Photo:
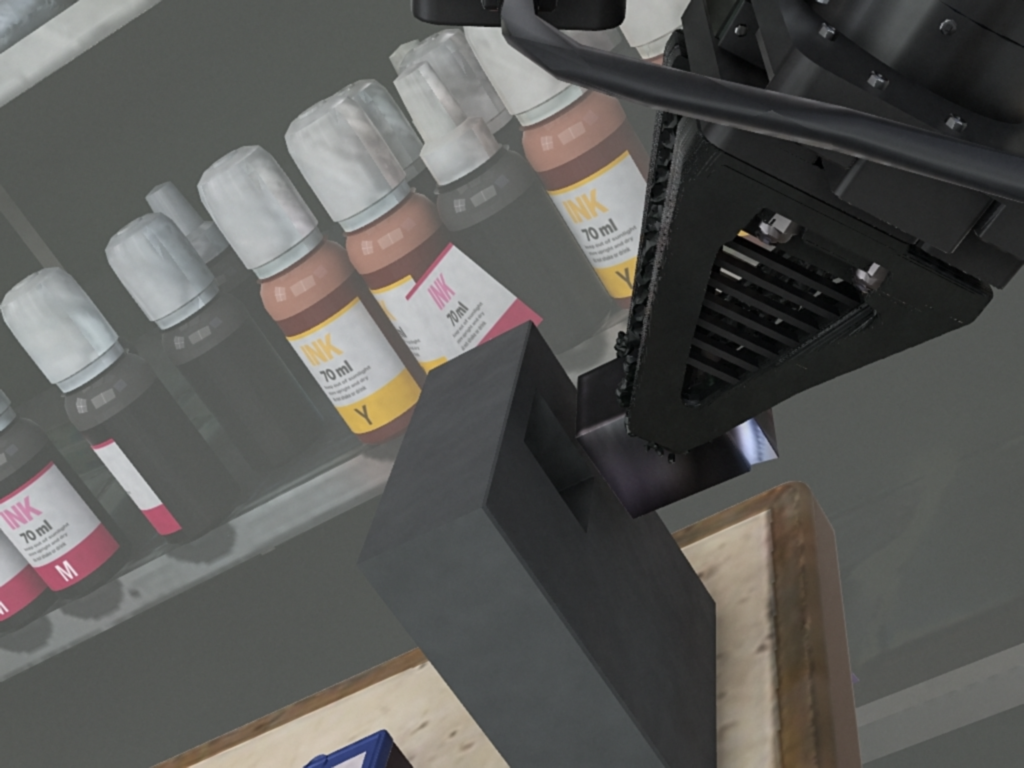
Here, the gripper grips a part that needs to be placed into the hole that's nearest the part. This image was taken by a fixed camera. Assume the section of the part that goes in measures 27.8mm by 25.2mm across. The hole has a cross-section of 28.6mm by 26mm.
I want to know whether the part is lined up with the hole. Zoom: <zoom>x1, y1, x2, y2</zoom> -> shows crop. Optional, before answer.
<zoom>470, 310, 800, 640</zoom>
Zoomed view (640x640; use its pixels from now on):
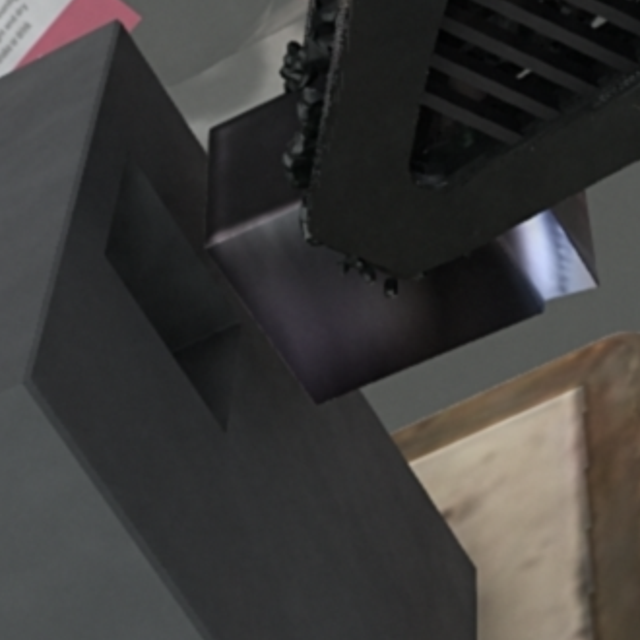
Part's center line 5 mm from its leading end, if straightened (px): (296, 250)
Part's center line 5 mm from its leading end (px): (296, 251)
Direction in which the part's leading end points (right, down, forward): [-0.85, 0.39, 0.34]
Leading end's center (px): (260, 266)
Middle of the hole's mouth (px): (176, 289)
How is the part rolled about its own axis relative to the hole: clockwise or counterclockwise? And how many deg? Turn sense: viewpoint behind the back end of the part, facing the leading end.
Counterclockwise, 8 deg
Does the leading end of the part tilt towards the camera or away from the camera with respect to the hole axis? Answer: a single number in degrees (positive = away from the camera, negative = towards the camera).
0
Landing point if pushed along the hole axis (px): (184, 301)
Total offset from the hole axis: 0.0020 m
